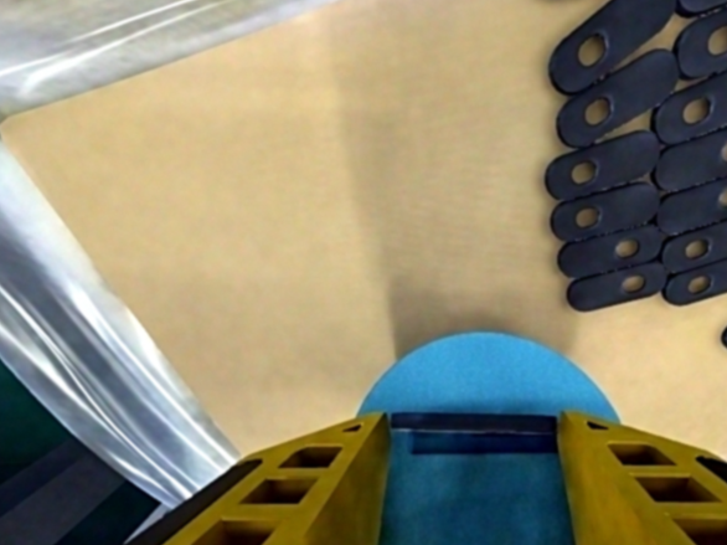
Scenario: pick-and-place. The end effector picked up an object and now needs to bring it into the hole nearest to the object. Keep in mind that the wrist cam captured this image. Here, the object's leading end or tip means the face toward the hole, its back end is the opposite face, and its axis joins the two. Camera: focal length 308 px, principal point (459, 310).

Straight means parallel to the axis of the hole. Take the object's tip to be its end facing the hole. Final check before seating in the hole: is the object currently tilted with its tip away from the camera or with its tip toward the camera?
It is tilted with its tip 21° away from the camera.
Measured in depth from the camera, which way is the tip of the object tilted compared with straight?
Away from the camera
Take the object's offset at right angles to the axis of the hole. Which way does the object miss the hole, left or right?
left
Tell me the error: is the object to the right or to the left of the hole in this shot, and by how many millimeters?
To the left, 5 millimeters
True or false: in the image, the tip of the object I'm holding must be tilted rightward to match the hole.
True
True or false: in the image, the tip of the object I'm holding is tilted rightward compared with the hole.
False
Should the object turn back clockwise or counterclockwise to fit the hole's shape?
counterclockwise
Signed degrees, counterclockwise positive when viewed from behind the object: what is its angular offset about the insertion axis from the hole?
-2
